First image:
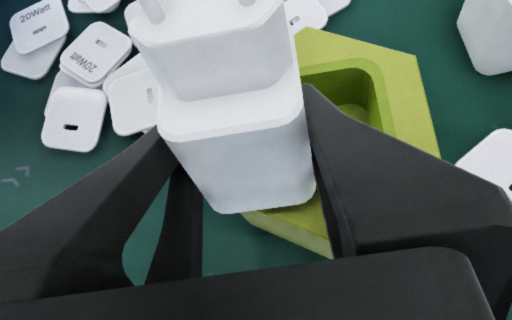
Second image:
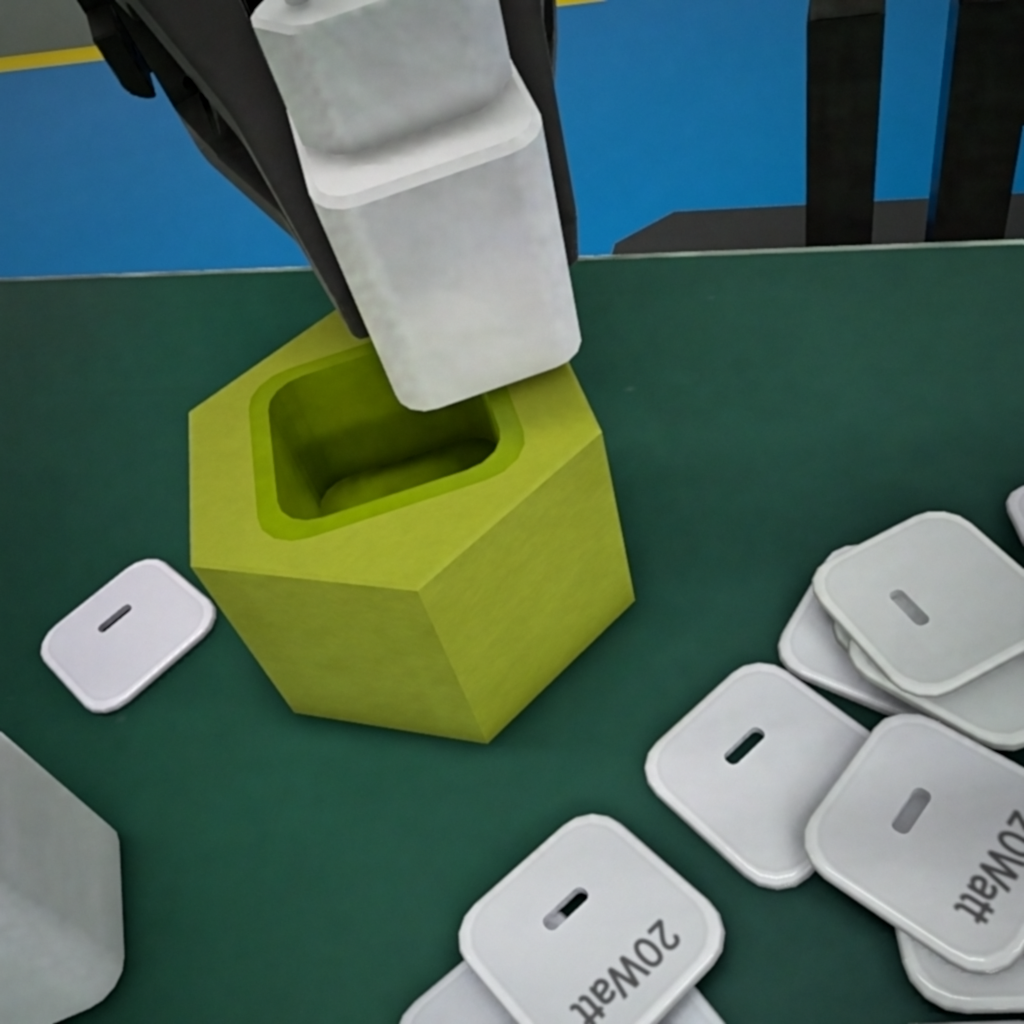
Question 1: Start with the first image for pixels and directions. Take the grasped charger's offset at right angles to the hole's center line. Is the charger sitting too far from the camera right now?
No
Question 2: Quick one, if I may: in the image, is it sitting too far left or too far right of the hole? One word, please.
left
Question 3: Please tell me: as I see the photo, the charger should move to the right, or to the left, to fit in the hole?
To the right
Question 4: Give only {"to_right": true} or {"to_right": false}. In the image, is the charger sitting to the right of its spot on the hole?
{"to_right": false}
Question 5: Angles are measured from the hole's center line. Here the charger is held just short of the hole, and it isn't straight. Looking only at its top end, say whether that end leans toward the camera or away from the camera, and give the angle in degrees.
Away from the camera, 8°
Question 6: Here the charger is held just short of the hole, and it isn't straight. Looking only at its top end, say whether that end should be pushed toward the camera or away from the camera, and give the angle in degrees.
Toward the camera, 8°
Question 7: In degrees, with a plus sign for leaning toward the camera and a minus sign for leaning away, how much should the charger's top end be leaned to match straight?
+8°
